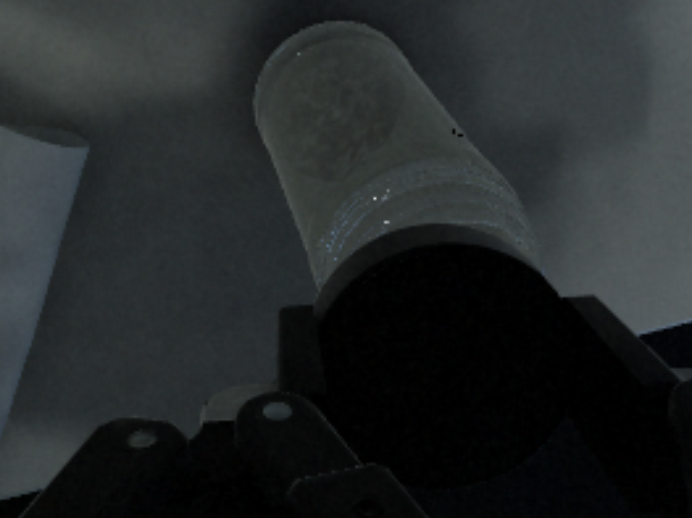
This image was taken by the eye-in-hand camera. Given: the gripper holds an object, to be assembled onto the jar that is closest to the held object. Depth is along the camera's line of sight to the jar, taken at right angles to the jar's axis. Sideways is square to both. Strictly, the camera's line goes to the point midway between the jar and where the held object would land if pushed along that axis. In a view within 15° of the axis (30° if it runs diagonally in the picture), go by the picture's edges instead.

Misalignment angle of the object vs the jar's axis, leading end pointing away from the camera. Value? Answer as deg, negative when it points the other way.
19
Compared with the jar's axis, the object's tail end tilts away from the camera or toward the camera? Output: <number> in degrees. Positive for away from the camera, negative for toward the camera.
-19
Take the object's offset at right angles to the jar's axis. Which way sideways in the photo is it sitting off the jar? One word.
left
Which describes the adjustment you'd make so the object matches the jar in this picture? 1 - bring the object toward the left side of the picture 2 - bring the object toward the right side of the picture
2
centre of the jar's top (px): (448, 300)
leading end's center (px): (431, 343)
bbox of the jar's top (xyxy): [345, 212, 547, 378]
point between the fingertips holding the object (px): (432, 342)
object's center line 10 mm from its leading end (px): (441, 366)
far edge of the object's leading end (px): (484, 442)
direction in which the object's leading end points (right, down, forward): [0.00, -0.26, 0.96]
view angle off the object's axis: 27°
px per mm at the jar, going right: 4.9
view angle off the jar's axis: 44°
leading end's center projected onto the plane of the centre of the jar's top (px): (416, 315)
